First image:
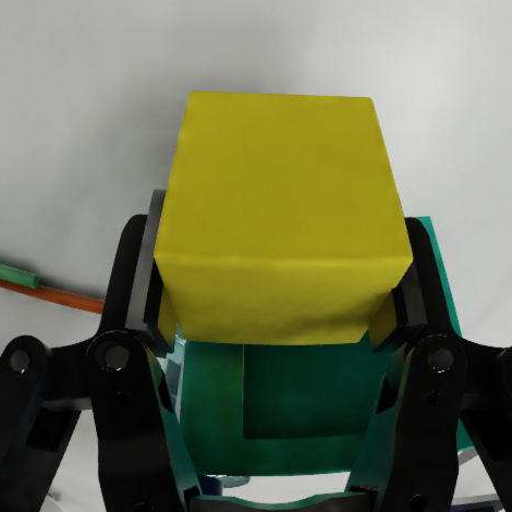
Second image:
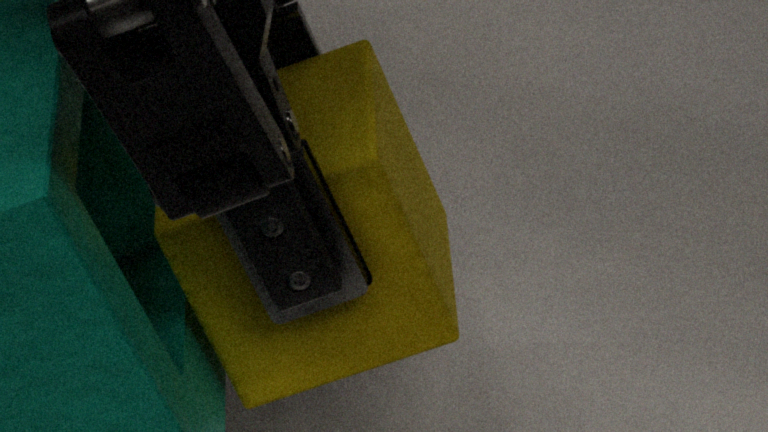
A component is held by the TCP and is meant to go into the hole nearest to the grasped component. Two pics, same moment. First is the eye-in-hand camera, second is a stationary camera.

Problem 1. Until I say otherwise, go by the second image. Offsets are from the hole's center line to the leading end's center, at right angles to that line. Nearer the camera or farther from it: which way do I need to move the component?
Nearer the camera.

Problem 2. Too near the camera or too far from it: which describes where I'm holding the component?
Too far from it.

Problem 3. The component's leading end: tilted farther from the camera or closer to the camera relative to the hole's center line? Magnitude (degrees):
1 degree closer

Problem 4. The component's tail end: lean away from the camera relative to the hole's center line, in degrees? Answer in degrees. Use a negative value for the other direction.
1

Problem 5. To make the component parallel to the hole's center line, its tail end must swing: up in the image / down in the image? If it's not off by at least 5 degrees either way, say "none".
none
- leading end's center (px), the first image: [272, 269]
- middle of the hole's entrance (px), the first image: [331, 351]
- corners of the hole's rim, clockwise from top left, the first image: [244, 276], [399, 271], [426, 423], [241, 438]
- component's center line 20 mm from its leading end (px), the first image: [276, 235]
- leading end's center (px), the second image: [201, 259]
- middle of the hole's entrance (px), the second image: [134, 215]
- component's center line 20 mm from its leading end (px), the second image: [286, 230]
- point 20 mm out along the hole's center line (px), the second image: [223, 183]
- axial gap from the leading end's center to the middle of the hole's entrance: 3.1 mm
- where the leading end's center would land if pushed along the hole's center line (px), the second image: [188, 264]
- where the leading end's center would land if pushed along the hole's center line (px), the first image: [271, 274]
